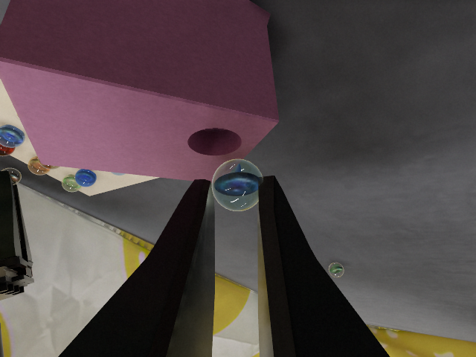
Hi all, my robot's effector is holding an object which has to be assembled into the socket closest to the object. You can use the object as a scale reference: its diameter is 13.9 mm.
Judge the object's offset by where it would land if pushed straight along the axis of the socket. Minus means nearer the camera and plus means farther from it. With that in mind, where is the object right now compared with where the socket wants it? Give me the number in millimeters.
+4.2 mm
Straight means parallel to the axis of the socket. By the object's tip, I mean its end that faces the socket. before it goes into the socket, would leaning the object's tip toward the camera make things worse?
no
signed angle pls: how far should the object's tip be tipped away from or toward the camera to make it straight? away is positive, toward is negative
-9°
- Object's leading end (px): [236, 163]
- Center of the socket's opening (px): [214, 143]
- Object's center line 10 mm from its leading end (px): [238, 195]
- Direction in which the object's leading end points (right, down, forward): [-0.06, -0.85, 0.53]
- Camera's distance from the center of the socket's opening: 7.5 cm
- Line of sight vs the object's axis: 55°
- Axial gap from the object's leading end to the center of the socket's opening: 4.4 mm
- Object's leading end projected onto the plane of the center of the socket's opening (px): [235, 149]
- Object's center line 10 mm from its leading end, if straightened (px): [238, 197]
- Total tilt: 9°
